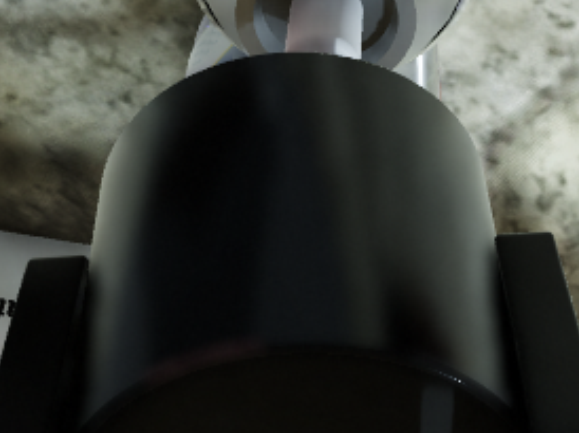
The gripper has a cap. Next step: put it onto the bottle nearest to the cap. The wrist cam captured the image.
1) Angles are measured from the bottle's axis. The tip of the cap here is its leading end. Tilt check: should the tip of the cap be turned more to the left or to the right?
right
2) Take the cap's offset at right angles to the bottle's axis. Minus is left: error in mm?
-2.0 mm
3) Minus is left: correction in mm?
2.0 mm
